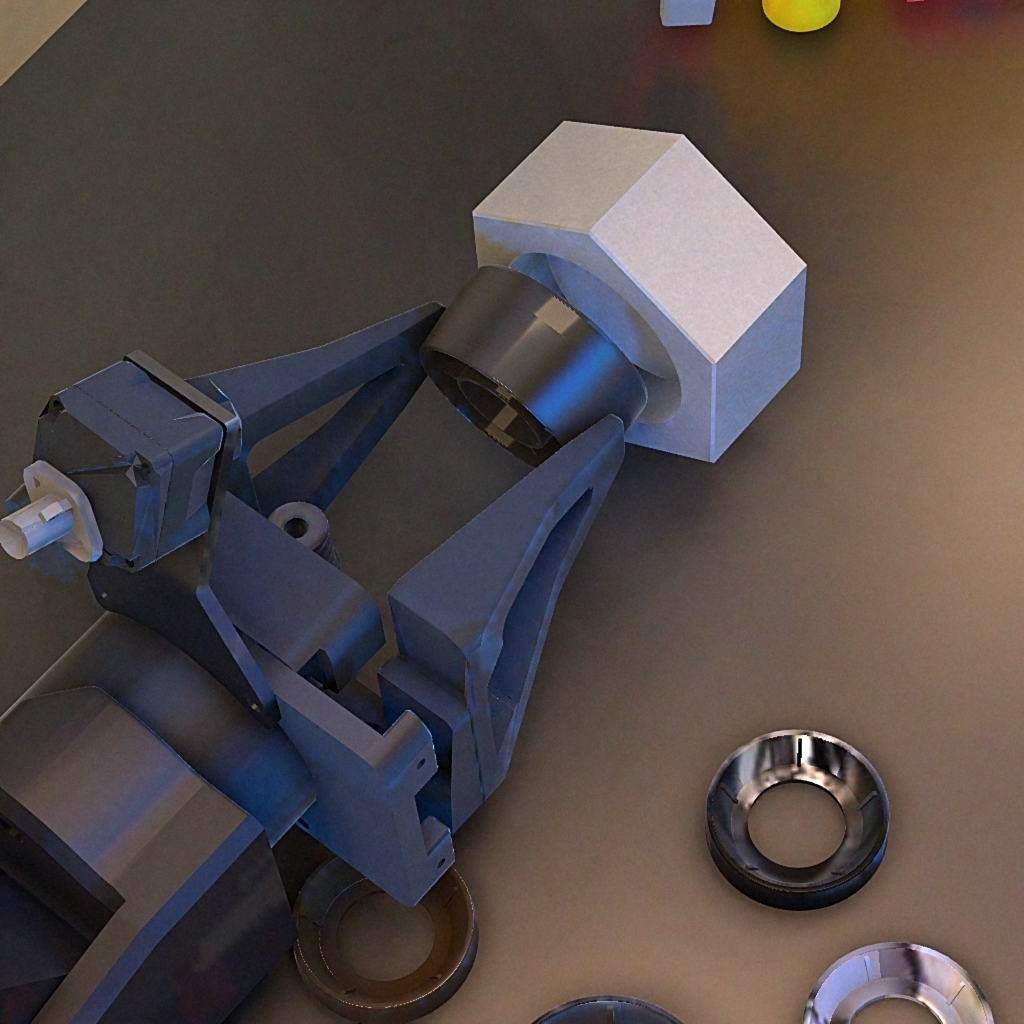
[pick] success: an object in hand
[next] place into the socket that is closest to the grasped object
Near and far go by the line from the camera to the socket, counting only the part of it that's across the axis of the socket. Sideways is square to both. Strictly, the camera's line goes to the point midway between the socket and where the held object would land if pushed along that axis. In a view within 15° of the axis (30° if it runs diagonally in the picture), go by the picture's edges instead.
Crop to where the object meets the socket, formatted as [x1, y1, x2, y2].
[390, 50, 770, 430]
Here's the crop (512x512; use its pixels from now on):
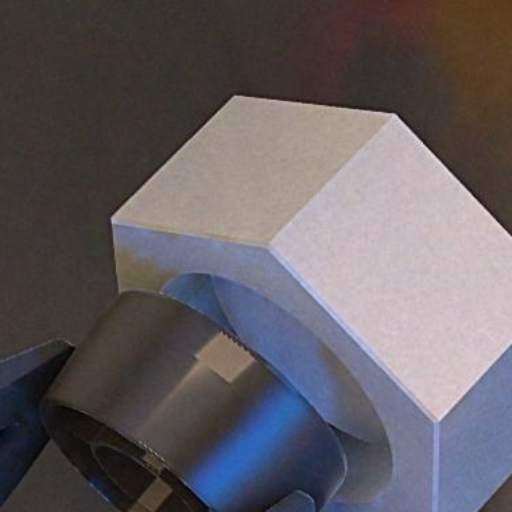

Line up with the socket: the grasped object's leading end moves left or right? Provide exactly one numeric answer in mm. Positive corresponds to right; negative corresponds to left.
5.1

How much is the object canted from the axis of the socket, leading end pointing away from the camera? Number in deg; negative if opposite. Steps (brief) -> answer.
If it were straight, the object would be seen about 64° from end-on
It's seen about 74° from end-on
Its back end leans 74 - 64 = 10° away from the camera, so its leading end points toward the camera
=> -10

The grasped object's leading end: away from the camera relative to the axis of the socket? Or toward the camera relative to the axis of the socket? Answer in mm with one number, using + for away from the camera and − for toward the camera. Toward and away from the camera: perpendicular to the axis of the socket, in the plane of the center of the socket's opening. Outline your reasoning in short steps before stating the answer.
Leading end at (233, 384), socket at (272, 390)
Gap along the axis ≈ 5.1 mm
Pushed straight in, it lands at (253, 363)
Its miss has a component of 6.0 px toward the camera
Scale that way ≈ 2.76 px/mm
Offset = 6.0 / 2.76 = 2.2 mm
=> -2.2
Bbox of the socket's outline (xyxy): [155, 273, 392, 503]
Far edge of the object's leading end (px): (206, 411)
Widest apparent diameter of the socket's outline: 301 px
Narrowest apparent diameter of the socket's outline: 134 px
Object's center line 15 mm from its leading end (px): (176, 454)
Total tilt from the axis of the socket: 11 degrees
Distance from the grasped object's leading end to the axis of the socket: 5.6 mm
